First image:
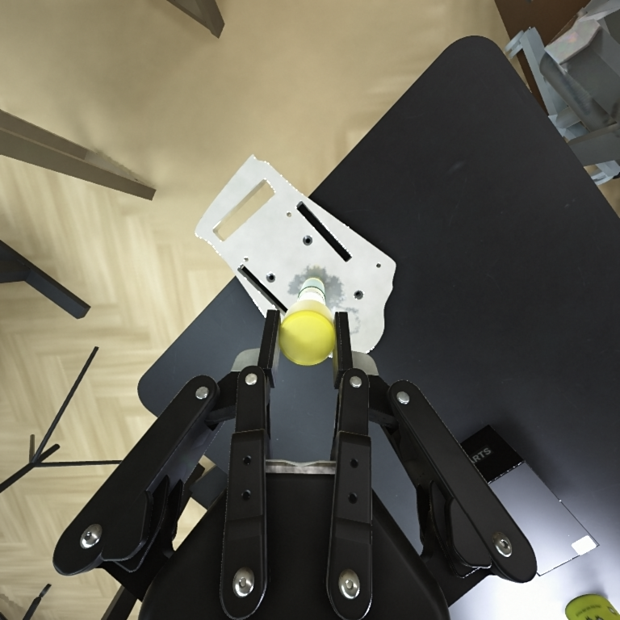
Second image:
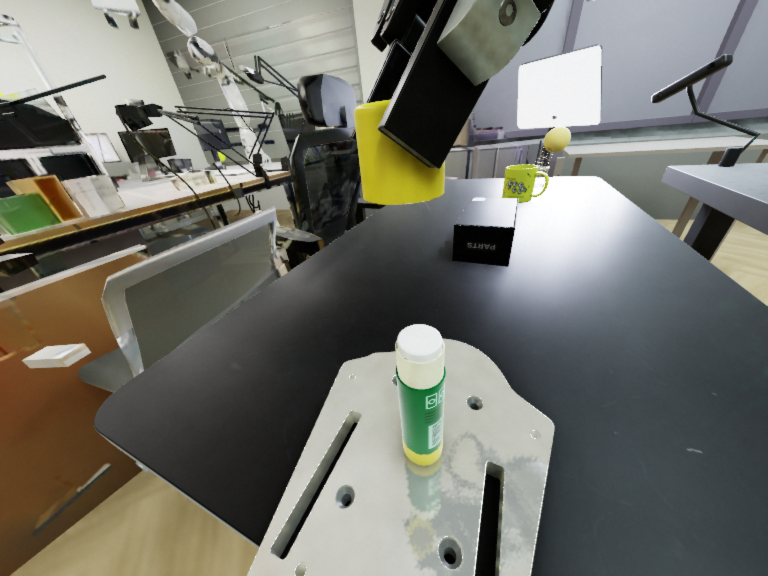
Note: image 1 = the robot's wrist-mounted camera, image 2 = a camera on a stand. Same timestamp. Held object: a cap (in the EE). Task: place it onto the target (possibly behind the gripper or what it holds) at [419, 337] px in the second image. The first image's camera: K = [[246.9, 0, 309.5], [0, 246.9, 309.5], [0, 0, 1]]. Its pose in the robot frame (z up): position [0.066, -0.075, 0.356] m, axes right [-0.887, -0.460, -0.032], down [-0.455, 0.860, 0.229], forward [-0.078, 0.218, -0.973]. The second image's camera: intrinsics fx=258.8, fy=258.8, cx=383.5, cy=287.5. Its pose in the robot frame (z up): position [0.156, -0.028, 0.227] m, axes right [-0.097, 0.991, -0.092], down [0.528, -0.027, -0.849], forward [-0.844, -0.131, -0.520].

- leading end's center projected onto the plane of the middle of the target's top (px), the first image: [311, 300]
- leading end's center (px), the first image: [308, 323]

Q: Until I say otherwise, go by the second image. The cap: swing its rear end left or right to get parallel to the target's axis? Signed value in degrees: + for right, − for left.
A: 0
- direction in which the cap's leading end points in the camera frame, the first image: [0.03, -0.24, 0.97]
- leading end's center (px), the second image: [403, 194]
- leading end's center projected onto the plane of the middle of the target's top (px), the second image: [410, 339]
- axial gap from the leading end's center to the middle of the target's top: 76.1 mm

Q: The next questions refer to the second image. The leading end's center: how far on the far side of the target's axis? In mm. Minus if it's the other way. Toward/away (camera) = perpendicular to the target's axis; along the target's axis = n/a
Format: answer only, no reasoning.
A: -1.3

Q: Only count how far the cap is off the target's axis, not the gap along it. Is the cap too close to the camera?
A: Yes.
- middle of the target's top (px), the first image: [310, 305]
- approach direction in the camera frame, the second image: [0.09, 0.85, 0.52]
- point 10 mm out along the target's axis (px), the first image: [310, 307]

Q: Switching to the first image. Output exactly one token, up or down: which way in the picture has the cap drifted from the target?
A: up
